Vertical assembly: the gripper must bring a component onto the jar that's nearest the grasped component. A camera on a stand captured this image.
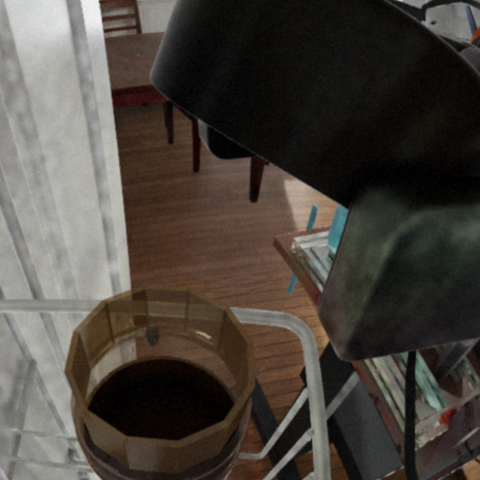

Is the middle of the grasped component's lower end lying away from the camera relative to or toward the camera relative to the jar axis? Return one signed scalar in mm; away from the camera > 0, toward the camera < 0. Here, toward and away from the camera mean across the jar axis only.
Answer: 12

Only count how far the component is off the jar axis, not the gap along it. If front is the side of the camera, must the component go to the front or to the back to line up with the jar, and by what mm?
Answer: To the front, 12 mm.

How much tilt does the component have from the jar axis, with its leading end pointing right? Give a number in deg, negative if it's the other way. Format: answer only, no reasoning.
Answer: -19

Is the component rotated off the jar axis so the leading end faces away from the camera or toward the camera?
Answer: toward

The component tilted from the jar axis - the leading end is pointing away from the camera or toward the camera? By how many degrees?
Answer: toward, 13 degrees

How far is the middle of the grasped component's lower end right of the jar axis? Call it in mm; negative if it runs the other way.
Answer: 19

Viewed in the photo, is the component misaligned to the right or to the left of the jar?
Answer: Right

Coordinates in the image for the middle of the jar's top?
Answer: (161, 356)

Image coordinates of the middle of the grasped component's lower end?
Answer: (304, 140)

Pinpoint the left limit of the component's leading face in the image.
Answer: (152, 73)

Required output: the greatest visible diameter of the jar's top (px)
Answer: 191 px

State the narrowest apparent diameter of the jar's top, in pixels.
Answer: 163 px

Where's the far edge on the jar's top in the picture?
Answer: (178, 284)

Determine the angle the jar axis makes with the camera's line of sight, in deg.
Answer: 32 degrees

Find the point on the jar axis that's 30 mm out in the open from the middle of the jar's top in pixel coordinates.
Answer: (158, 242)

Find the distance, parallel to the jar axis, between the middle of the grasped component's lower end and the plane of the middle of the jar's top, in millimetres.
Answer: 43 mm

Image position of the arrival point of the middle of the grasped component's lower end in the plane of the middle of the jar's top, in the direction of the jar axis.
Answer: (258, 325)

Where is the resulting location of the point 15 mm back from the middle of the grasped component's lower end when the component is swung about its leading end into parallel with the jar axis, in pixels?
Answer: (321, 40)
